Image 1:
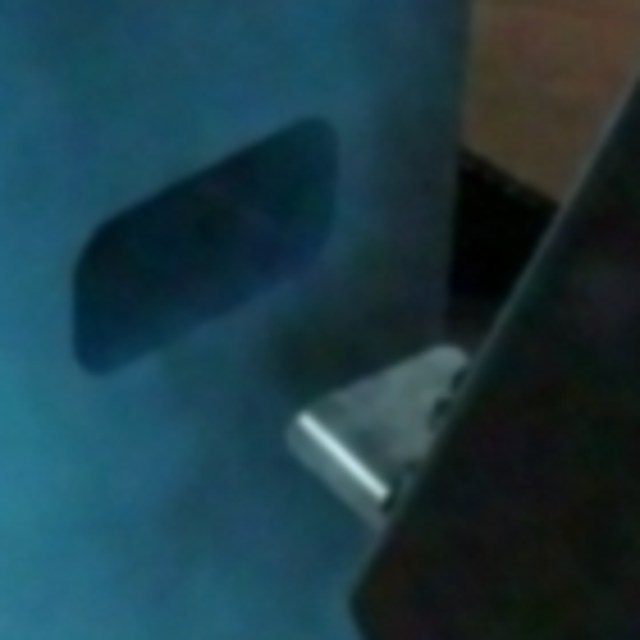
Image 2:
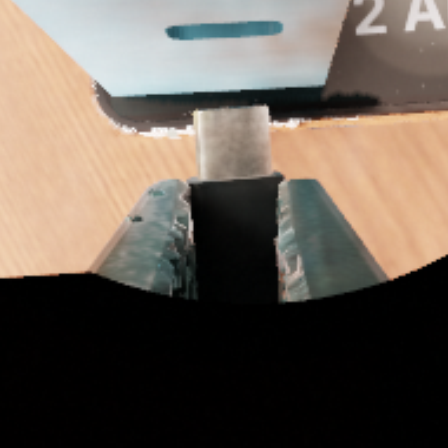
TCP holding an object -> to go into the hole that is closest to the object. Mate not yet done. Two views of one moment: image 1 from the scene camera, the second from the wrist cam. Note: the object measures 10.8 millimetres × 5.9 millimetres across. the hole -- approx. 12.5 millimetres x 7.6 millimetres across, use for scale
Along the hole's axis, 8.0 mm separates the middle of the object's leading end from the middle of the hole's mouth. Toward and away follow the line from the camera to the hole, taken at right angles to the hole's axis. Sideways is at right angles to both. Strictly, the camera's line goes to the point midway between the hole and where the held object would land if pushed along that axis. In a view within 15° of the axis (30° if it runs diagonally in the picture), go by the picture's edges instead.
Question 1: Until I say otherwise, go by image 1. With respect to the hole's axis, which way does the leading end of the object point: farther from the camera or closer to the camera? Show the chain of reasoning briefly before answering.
If it were straight, the object would be seen about 59° from end-on
It's seen about 69° from end-on
Its back end leans 69 - 59 = 10° farther from the camera, so its leading end points closer to the camera
Answer: closer

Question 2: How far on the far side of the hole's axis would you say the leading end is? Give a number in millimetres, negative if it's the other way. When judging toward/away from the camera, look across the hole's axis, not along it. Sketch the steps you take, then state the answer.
Image 1: leading end at (367, 392), hole at (206, 247)
Image 2: leading end at (230, 107), hole at (224, 30)
Let g be the gap along the axis, d the offset away from image 1's camera, and s the offset downward in image 1
s ≈ 1.1 mm
In image 1 it looks 7.5 mm out along the axis: 0.82 g + 0.58 d = 7.5
In image 2 it looks 0.3 mm across the axis (right is positive): 0.67 d - 0.74 s = 0.3
Solving: g = 8.0 mm, d = 1.7 mm
Answer: 1.7

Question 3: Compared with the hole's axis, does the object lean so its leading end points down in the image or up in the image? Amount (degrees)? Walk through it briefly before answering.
Leading end at (367, 392)
10 mm back along its center line: (586, 584)
If it were straight, that would be at (596, 545)
The difference has a component of 38.8 px down in the image
At about 30.68 px/mm, that's 38.8 / 30.68 = 1.3 mm
Its back end leans asin(1.3 / 10) = 7° that way, so its leading end points up in the image
Answer: up, 7°

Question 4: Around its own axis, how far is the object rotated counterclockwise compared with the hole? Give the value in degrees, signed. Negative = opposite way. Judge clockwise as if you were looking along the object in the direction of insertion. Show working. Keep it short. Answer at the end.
Across its leading end, its midline runs from (356, 415) to (379, 368)
Matched to the hole, that would run from (360, 413) to (375, 370)
So it's rolled about 10° clockwise
Answer: -10

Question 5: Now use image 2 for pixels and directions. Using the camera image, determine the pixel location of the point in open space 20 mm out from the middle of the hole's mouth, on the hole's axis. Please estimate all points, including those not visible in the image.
(233, 218)

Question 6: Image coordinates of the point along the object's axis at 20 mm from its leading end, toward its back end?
(242, 288)

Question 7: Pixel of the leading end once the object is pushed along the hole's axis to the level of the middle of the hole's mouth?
(227, 34)

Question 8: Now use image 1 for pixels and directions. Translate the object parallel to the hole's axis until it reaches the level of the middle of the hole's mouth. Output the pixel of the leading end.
(209, 286)
